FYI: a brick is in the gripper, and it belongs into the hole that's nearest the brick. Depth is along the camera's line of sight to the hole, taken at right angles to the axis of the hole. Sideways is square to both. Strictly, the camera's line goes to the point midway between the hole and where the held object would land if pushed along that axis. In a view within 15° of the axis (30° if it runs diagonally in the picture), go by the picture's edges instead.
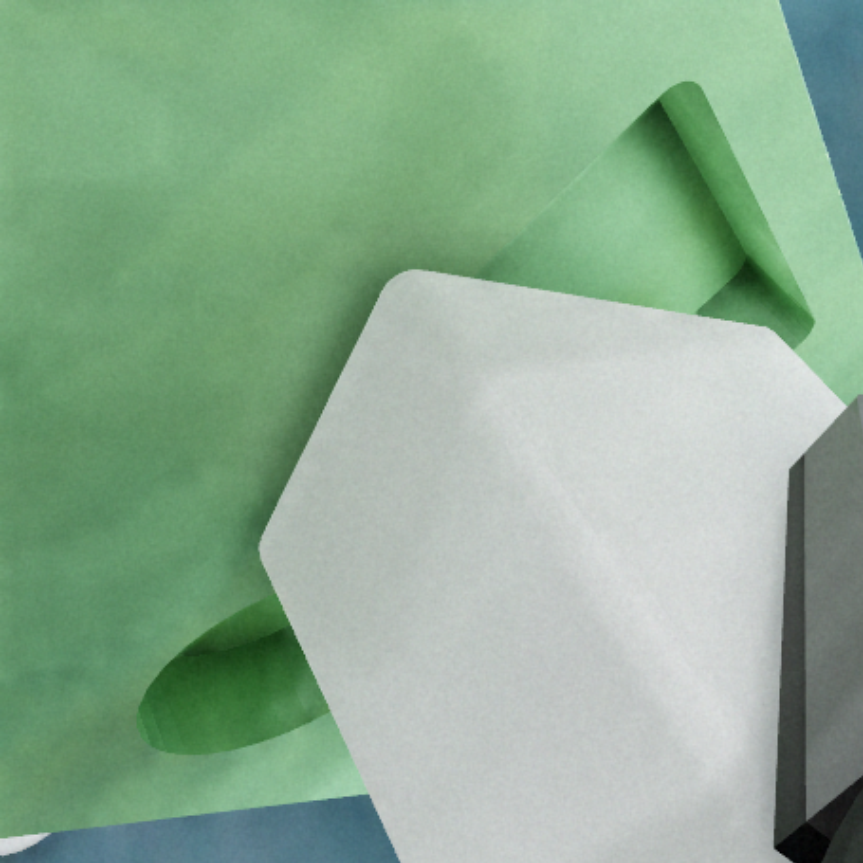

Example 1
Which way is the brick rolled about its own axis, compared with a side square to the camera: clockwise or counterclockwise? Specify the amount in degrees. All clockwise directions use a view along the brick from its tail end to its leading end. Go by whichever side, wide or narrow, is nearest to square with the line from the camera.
36 degrees counterclockwise

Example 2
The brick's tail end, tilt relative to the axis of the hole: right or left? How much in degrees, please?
1 degree left

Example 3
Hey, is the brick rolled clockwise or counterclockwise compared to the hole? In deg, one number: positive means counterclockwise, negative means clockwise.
24

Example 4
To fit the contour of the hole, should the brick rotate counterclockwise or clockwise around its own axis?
clockwise

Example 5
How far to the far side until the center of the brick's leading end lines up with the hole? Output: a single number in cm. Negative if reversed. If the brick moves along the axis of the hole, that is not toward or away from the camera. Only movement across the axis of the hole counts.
0.56

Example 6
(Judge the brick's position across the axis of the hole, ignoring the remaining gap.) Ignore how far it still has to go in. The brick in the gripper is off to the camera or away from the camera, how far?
To the camera, 5.6 mm.

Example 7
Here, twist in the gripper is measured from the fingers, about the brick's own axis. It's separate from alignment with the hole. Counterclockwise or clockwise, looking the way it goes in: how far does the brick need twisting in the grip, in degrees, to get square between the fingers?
clockwise, 5 degrees

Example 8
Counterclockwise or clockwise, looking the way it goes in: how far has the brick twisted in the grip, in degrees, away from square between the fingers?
counterclockwise, 5 degrees

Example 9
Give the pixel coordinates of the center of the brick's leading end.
[540, 419]

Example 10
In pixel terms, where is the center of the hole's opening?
[651, 339]

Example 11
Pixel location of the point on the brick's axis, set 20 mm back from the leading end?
[674, 605]

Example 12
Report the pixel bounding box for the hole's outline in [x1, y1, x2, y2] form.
[388, 65, 818, 496]

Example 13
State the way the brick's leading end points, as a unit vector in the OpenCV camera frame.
[-0.53, -0.71, 0.46]

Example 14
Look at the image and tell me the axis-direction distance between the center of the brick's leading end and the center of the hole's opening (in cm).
0.26

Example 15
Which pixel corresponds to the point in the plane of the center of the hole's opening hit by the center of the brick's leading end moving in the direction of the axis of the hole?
[525, 399]

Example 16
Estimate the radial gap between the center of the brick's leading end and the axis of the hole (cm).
1.32
